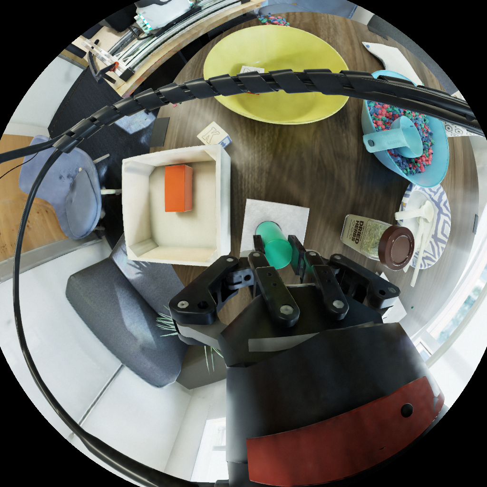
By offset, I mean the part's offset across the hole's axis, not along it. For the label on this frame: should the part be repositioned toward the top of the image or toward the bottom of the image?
Bottom

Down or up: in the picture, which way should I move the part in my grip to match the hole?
down

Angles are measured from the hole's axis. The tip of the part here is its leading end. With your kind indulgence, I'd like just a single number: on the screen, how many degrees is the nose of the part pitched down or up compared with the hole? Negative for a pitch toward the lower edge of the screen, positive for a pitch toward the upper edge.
+7°

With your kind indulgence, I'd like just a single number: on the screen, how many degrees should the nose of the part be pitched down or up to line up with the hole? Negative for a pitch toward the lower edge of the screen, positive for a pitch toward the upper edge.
-7°

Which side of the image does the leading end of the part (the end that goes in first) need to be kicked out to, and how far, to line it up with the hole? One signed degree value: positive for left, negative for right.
-5°

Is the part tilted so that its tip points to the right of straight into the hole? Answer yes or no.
no
